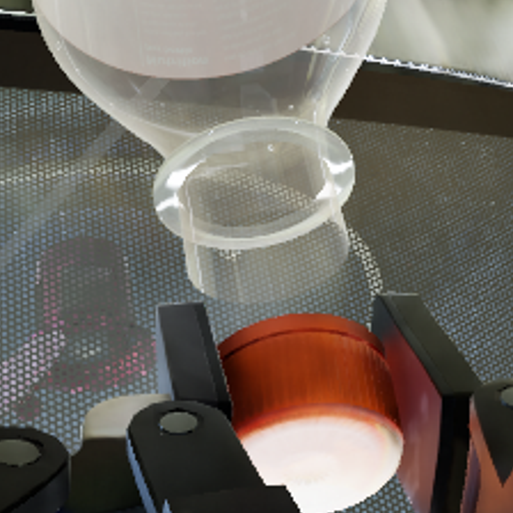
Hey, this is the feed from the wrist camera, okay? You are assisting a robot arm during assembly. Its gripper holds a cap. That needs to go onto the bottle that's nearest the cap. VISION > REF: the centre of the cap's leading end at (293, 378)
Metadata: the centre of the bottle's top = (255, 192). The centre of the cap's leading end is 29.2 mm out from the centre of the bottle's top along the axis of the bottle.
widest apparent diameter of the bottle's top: 205 px
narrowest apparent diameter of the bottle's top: 123 px
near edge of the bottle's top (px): (242, 126)
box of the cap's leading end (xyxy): [197, 313, 387, 435]
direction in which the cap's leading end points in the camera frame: [-0.01, -0.67, 0.74]
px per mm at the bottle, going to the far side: 3.7
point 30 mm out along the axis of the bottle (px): (286, 355)
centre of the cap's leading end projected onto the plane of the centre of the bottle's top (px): (264, 224)
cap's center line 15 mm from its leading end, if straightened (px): (309, 468)

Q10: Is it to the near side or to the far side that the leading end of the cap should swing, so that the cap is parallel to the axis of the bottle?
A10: near side

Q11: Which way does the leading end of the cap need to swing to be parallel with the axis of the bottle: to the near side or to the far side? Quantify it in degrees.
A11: near side, 12 deg

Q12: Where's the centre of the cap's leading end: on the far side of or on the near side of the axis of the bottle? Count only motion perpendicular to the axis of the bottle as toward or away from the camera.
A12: far side

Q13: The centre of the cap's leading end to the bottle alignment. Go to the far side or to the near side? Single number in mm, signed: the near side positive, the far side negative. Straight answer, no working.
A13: 9.3
